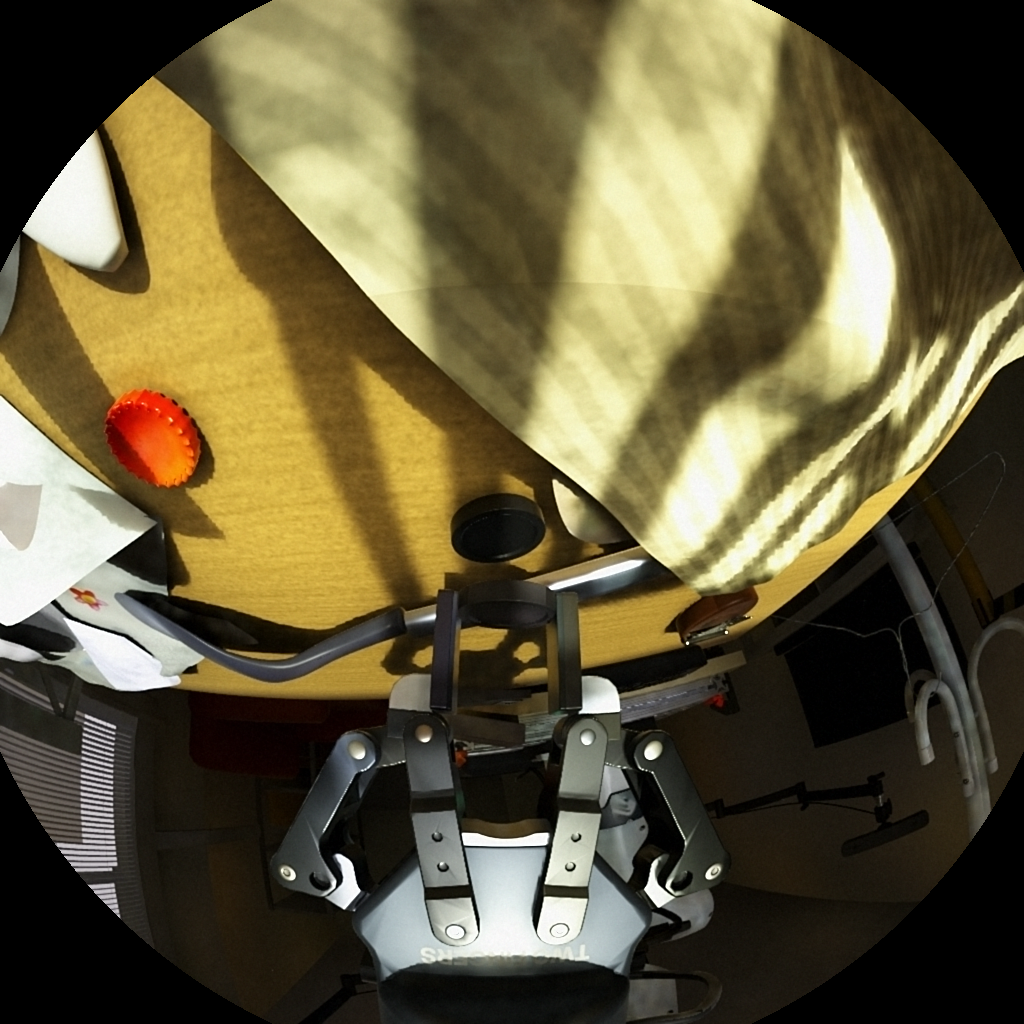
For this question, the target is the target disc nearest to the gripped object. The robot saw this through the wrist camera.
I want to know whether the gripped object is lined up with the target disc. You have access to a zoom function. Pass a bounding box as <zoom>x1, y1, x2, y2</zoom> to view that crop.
<zoom>420, 500, 590, 670</zoom>
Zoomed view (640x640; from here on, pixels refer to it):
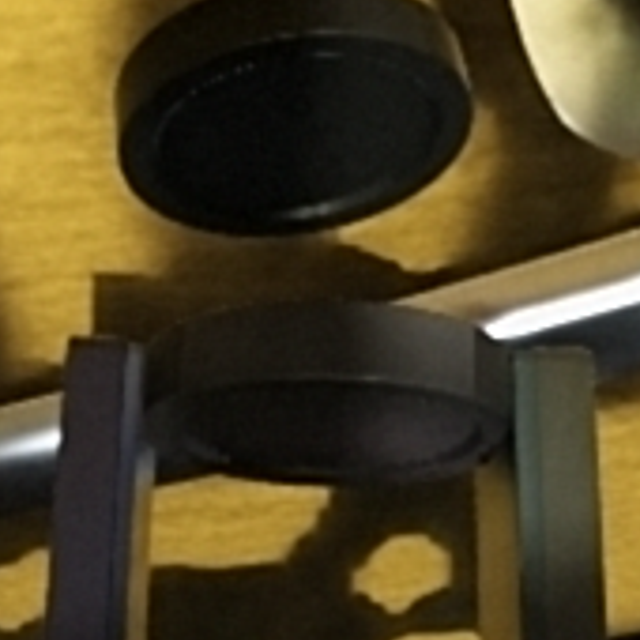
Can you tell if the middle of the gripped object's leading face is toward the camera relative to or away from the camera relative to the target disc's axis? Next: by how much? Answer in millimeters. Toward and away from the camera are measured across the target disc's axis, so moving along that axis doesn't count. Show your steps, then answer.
Leading end at [329, 367], target disc at [298, 146]
Gap along the axis ≈ 19.0 mm
Pushed straight on, it lands at [297, 182]
Its miss has a component of 34.9 px away from the camera
Scale that way ≈ 5.98 px/mm
Offset = 34.9 / 5.98 = 5.8 mm
=> 5.8 mm away
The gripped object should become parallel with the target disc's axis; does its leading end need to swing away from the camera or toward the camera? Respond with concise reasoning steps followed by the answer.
If it were straight, the gripped object would be seen about 65° from end-on
It's seen about 71° from end-on
Its tail end leans 71 - 65 = 6° away from the camera, so its leading end points toward the camera
=> away
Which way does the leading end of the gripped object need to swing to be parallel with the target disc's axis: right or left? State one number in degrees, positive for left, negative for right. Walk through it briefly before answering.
Leading end at [329, 367]
10 mm back along its center line: [327, 480]
If it were straight, that would be at [347, 475]
The difference has a component of 21.4 px left
At about 12.14 px/mm, that's 21.4 / 12.14 = 1.8 mm
Its tail end leans asin(1.8 / 10) = 10° that way, so its leading end points right
=> 10
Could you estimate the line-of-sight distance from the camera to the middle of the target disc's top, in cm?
13.0 cm
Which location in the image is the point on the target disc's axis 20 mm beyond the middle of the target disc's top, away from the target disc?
[332, 348]
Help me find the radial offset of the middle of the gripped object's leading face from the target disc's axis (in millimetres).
5.9
